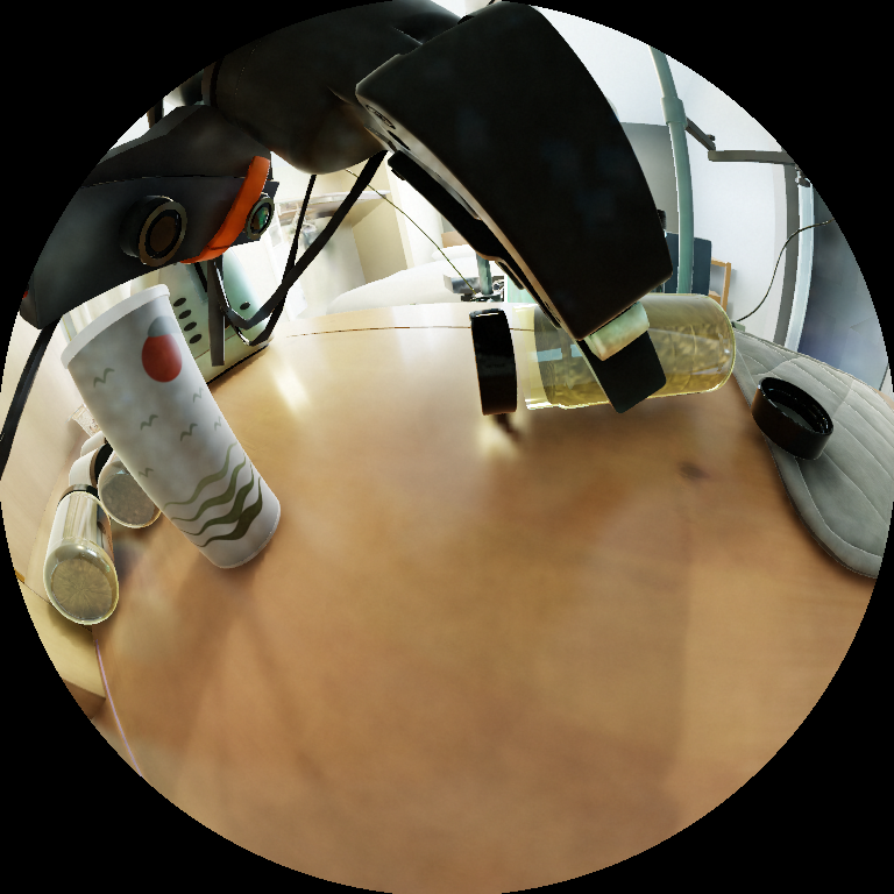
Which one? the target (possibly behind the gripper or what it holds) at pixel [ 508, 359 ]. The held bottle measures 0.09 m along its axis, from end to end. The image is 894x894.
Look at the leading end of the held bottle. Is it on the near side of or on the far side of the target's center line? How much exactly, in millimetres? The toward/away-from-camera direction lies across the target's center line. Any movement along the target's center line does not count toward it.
Hard to tell from this view: probably between 27 mm to the near side and 9 mm to the near side. I'd look again from closer, or from another side.

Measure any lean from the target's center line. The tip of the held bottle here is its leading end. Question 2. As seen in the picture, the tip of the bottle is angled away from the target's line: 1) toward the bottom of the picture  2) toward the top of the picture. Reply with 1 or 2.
1

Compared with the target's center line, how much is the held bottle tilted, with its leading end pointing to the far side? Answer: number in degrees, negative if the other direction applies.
3

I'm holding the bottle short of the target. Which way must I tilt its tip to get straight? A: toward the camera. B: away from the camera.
A
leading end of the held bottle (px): (521, 358)
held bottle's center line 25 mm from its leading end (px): (583, 350)
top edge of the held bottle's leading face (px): (512, 307)
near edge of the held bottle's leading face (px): (527, 357)
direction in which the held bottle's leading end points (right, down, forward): [-0.97, 0.13, 0.18]
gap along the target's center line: 4 mm
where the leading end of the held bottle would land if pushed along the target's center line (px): (511, 359)
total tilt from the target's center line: 4°
